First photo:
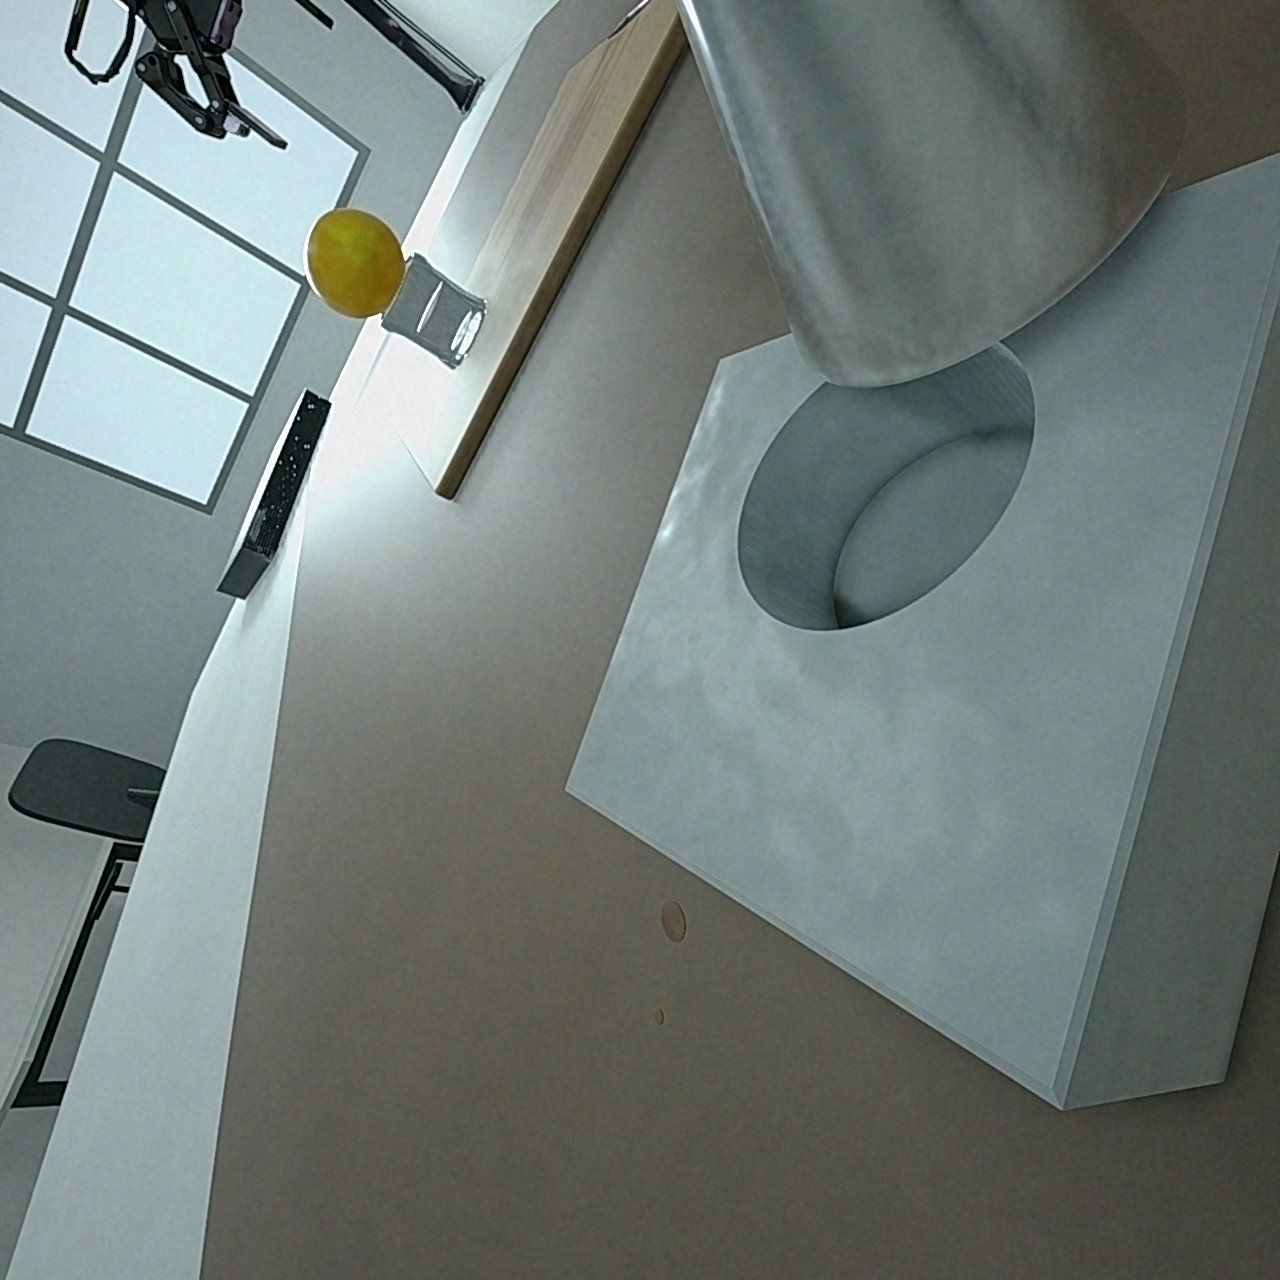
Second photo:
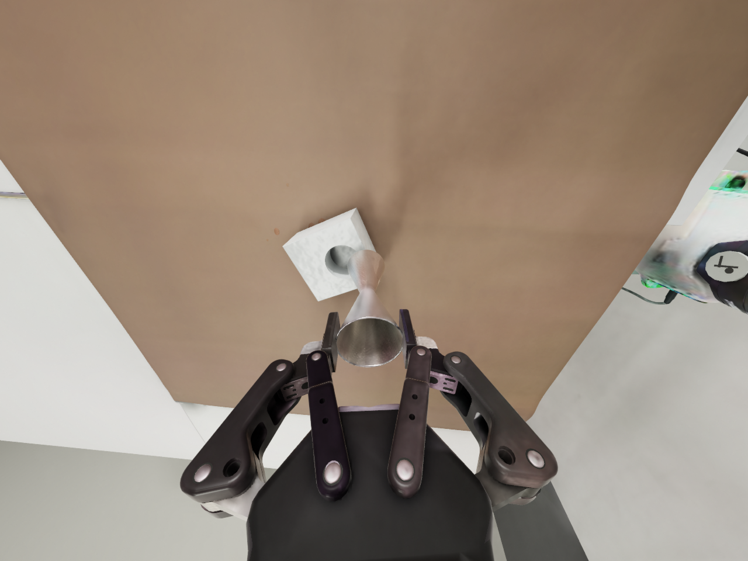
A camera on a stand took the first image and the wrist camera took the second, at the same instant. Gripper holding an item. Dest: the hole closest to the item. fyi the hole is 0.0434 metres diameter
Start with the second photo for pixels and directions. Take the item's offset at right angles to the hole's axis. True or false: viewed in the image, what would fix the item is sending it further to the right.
False
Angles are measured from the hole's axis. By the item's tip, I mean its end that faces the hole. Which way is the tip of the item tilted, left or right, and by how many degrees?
Left, 6 degrees
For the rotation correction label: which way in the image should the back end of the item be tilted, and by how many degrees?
Left, 6°
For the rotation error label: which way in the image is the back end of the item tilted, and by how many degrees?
Right, 6°
